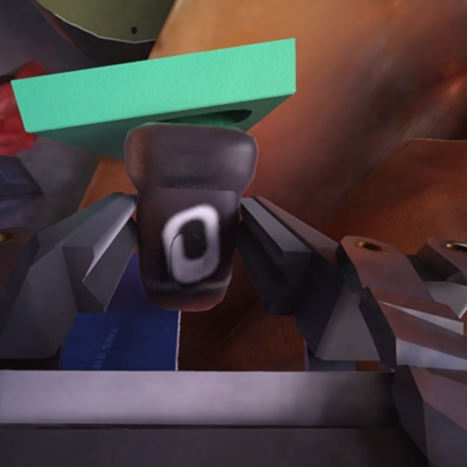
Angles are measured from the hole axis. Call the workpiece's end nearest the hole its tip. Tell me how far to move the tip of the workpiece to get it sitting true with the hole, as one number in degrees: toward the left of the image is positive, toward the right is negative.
11.3°

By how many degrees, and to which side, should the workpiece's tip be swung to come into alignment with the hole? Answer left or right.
11.3 degrees, left

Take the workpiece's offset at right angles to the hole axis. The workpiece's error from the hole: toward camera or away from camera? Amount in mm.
Toward camera, 25.4 mm.

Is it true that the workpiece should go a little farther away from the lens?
Yes

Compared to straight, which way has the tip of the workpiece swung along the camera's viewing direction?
Toward the camera
